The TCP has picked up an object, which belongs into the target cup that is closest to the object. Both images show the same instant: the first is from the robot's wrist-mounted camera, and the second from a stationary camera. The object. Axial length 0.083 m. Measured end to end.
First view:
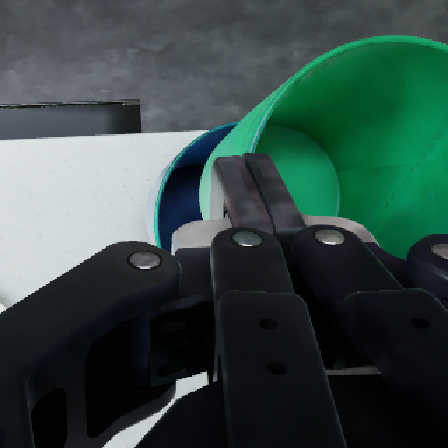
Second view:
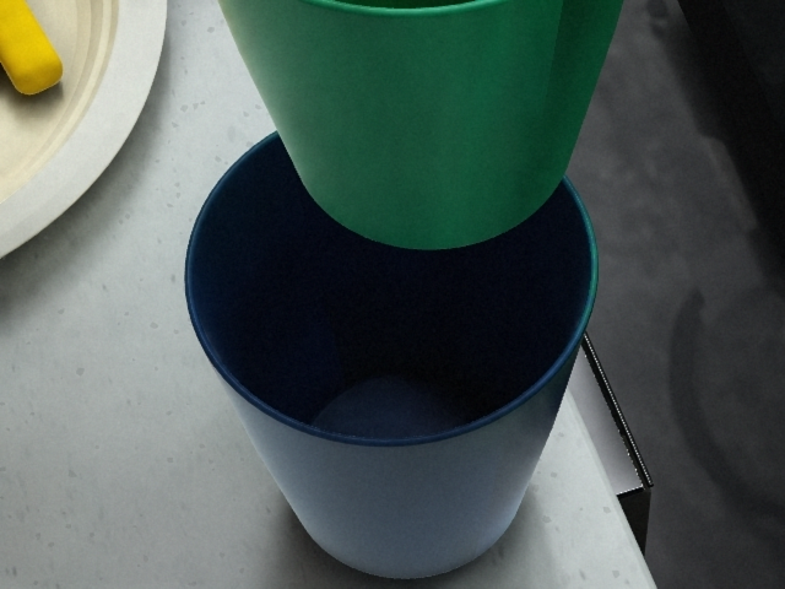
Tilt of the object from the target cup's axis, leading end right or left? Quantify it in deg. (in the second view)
0°

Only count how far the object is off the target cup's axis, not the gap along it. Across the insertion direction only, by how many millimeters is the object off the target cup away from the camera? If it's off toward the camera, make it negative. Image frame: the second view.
+7 mm

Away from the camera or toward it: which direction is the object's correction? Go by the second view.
Toward the camera.
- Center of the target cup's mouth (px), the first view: (253, 221)
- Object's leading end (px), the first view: (270, 195)
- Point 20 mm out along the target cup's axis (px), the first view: (273, 224)
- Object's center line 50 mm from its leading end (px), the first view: (337, 199)
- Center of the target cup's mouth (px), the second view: (390, 263)
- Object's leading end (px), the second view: (432, 134)
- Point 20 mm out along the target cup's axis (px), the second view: (386, 203)
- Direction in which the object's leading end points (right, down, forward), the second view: [0.05, 0.54, 0.84]
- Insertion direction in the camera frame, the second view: [0.04, 0.54, 0.84]
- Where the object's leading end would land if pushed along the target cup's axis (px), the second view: (437, 228)
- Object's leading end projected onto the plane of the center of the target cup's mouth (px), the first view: (240, 194)

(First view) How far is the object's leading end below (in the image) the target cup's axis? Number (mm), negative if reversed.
-10

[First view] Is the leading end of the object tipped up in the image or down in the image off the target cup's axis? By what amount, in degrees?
0°
